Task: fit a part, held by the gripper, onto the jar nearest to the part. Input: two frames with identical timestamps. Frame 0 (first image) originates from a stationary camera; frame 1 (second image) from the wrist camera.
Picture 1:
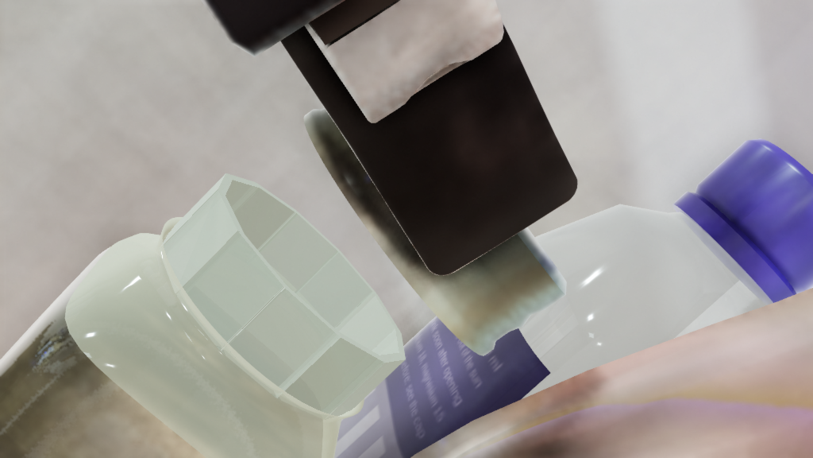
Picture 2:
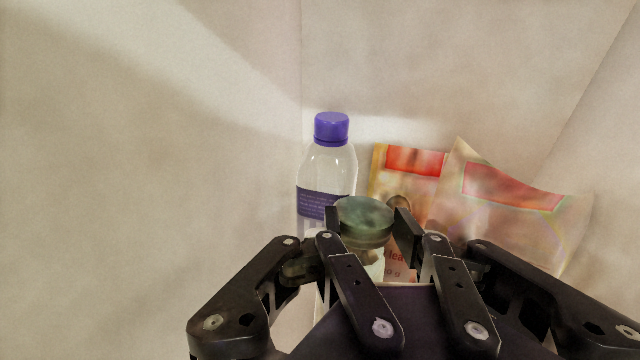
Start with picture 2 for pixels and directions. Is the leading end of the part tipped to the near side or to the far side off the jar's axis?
near side

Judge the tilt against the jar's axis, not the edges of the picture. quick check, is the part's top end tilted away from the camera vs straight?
yes

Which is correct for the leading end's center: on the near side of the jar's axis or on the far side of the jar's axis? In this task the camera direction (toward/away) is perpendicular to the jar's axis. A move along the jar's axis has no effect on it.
far side

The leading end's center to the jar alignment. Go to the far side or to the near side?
near side

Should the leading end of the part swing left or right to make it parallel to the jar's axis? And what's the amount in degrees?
1° right
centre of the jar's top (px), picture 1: (315, 266)
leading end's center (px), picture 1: (396, 234)
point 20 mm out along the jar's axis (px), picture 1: (409, 174)
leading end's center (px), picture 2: (359, 229)
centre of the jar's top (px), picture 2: (357, 246)
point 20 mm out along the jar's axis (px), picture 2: (360, 225)
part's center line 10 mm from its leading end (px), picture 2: (361, 217)
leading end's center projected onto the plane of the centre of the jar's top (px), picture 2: (357, 241)
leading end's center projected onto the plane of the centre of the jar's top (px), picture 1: (341, 288)

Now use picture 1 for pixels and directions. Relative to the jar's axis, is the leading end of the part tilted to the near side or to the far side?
near side

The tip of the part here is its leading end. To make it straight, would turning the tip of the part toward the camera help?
No
